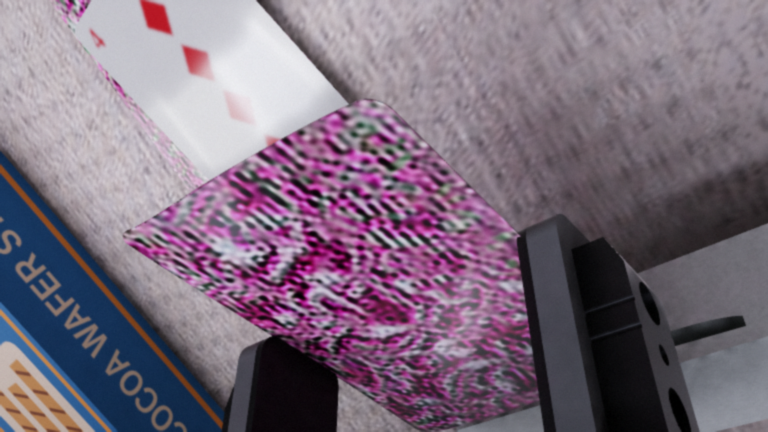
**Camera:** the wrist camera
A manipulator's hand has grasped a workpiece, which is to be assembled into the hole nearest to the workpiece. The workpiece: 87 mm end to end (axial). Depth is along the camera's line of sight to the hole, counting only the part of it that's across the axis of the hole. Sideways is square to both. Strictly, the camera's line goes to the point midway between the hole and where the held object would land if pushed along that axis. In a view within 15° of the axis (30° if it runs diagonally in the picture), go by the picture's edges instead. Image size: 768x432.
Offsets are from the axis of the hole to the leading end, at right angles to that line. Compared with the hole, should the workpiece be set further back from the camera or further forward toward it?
Further forward
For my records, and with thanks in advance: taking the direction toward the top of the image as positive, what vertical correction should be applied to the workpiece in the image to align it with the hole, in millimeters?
+18.0 mm
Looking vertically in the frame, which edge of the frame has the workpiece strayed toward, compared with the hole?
The bottom edge
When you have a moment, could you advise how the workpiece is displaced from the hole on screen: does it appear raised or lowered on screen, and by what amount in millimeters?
Lowered, 18.0 mm
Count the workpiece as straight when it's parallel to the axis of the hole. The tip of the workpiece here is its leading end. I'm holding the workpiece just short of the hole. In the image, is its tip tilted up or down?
Down
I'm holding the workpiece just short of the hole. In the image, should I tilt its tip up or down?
Up
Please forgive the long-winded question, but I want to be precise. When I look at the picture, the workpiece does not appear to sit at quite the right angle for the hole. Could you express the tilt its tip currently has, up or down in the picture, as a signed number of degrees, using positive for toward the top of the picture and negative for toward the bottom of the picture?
-3.1°
